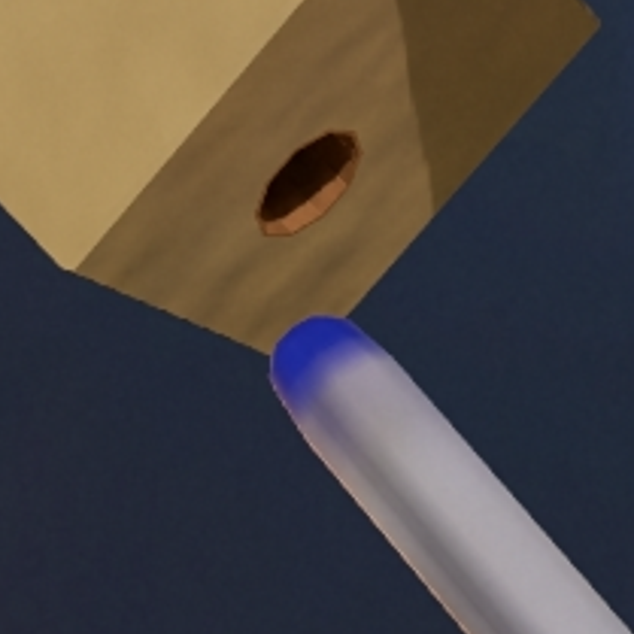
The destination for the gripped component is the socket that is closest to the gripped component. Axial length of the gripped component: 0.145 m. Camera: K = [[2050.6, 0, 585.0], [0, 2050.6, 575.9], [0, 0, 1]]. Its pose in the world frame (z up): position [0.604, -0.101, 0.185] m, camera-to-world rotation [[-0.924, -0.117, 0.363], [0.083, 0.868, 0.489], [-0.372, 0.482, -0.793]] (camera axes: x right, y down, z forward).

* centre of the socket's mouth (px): [309, 184]
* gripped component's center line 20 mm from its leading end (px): [464, 535]
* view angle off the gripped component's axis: 64°
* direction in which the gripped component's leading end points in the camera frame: [-0.63, -0.73, 0.27]
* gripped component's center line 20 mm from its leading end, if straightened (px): [479, 522]
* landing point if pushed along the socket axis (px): [224, 265]
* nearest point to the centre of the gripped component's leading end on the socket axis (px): [386, 259]

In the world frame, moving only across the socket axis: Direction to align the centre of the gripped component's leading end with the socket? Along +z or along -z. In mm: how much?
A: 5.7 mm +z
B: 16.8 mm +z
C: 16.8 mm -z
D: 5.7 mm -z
D

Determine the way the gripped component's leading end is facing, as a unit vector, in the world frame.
[0.76, -0.55, -0.33]

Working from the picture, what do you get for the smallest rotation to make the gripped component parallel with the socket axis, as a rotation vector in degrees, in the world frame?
[-1, -3, 3]

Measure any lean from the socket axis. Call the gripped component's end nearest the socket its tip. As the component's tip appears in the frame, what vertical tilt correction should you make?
Tip tilted down

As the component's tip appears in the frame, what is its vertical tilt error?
Tip tilted up
